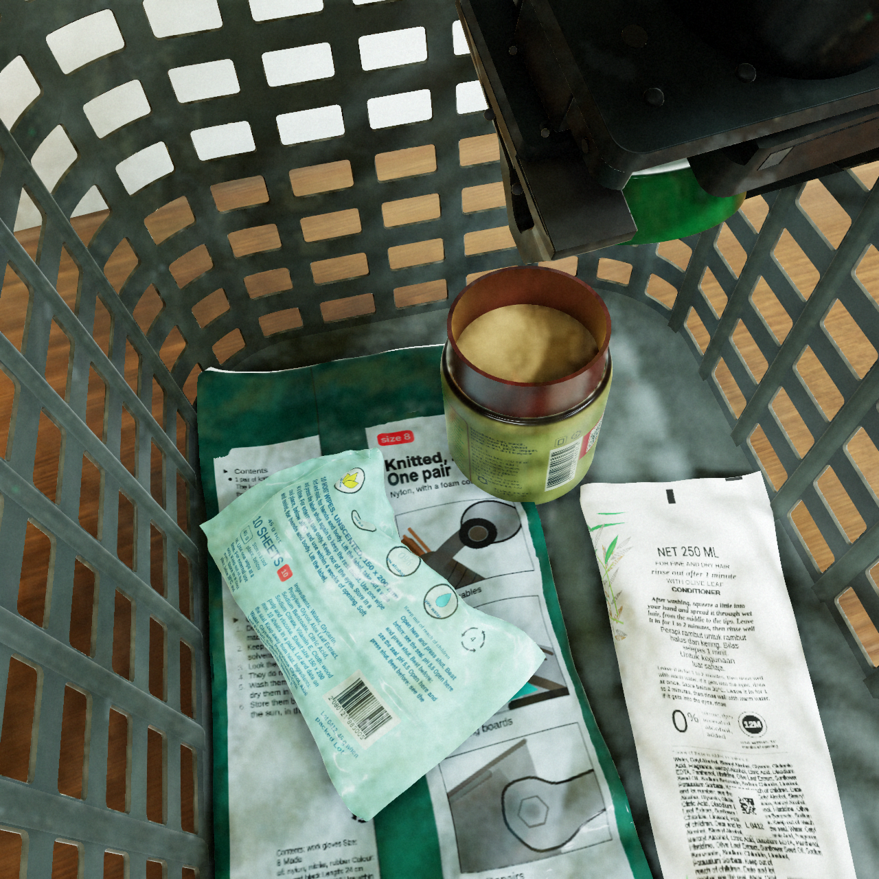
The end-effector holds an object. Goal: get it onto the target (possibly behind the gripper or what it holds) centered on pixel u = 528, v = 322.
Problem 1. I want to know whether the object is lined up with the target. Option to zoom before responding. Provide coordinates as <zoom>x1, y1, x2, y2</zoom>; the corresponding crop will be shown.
<zoom>280, 100, 820, 640</zoom>
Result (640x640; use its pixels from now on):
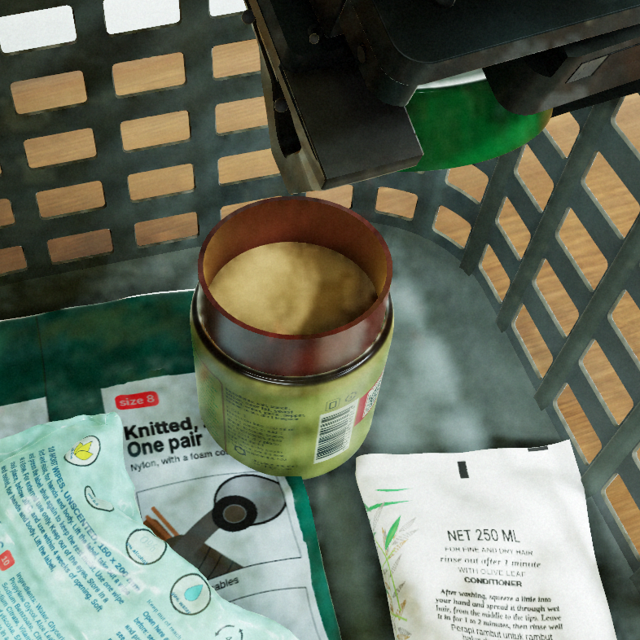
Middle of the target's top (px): [294, 263]
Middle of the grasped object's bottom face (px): [417, 110]
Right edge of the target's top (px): [393, 273]
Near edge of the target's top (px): [281, 339]
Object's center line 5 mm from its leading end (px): [418, 91]
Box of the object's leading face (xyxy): [291, 58, 552, 172]
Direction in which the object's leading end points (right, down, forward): [0.14, 0.74, 0.66]
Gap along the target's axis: 49.4 mm
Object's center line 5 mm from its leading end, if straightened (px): [420, 94]
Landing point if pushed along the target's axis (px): [392, 243]
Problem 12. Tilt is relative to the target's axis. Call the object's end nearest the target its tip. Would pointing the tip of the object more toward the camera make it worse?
Yes
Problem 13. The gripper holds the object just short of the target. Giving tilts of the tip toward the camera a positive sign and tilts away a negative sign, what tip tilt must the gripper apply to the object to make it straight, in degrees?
-13°
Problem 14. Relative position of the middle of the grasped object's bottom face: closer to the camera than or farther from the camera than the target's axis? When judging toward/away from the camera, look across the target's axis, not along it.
Farther
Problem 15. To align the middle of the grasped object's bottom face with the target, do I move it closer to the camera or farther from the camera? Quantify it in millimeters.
Closer, 12.4 mm
